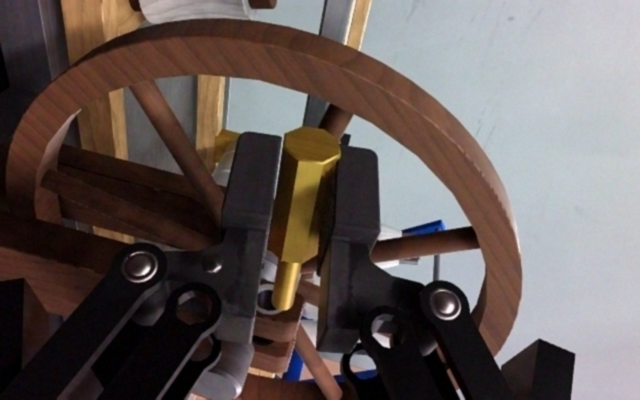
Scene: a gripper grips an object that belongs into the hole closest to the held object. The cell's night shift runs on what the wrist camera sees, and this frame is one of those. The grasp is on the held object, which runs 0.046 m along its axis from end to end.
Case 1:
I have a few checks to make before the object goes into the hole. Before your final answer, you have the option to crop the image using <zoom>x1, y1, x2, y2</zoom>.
<zoom>160, 200, 350, 390</zoom>
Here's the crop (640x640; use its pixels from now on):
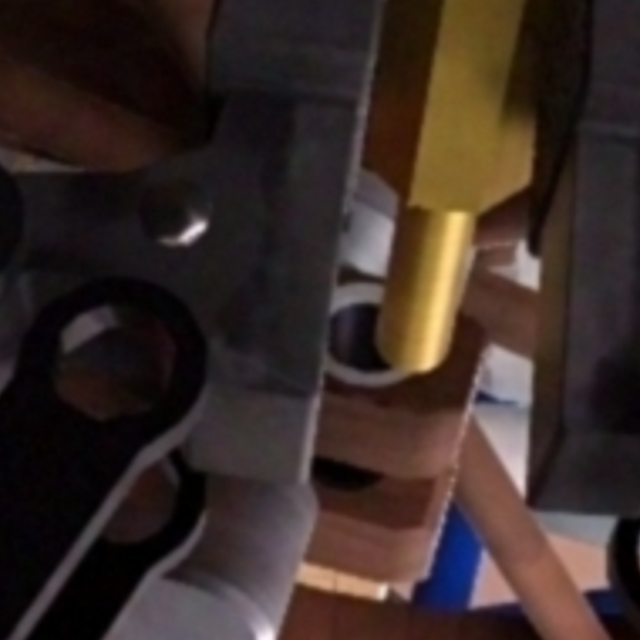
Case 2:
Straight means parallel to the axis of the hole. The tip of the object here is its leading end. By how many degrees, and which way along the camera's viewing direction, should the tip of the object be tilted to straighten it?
1.6° toward the camera
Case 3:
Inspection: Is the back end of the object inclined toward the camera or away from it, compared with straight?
The back end is inclined 1.6° toward the camera.
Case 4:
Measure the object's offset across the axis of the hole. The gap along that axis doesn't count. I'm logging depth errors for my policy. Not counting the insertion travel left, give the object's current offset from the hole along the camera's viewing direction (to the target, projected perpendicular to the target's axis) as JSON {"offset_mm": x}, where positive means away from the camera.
{"offset_mm": -3.3}
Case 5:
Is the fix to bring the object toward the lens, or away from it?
Away from the lens, 3.3 mm.
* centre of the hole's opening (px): (368, 334)
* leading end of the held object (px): (410, 349)
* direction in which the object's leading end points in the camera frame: [-0.16, 0.73, 0.67]
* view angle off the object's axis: 36.9 deg
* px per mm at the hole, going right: 14.2
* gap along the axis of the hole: 3.2 mm
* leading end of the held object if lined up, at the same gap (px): (371, 305)
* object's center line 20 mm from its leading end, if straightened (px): (442, 143)
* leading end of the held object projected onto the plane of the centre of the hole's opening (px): (406, 377)
